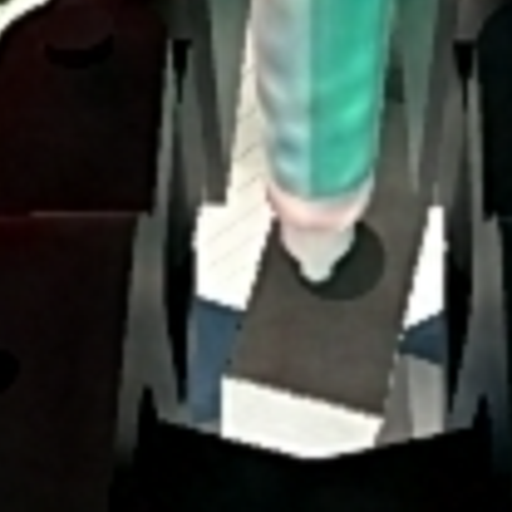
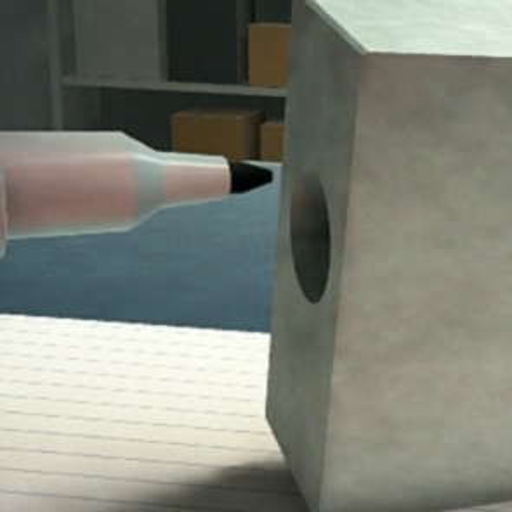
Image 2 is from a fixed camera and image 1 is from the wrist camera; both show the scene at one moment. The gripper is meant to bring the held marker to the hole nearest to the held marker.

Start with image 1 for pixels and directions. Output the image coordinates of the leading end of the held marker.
[316, 282]

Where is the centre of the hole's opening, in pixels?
[338, 257]

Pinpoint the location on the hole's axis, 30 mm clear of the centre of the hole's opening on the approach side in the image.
[355, 172]

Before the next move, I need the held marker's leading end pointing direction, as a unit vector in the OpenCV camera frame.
[0.04, 0.44, 0.90]

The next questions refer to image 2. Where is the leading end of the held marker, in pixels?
[271, 176]

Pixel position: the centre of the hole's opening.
[309, 234]

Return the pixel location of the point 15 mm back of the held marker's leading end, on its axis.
[149, 180]

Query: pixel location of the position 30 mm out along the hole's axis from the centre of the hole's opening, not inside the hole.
[68, 243]

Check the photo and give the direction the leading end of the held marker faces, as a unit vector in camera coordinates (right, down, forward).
[0.85, -0.11, 0.52]

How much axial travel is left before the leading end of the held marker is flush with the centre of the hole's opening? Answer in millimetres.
6.3 mm

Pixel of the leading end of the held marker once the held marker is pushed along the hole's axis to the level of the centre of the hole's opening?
[319, 175]

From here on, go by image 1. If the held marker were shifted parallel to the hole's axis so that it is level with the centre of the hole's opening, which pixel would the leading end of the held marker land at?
[314, 297]

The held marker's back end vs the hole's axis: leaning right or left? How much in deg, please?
4° left

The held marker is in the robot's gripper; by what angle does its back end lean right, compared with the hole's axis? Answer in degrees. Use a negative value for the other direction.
-4

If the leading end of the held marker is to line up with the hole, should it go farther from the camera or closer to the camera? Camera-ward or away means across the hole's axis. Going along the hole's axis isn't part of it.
farther

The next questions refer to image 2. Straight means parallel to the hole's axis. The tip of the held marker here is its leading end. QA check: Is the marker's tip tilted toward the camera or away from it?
The tip is tilted 4° away from the camera.

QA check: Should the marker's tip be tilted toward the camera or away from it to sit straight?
The tip should be tilted 4° toward the camera.
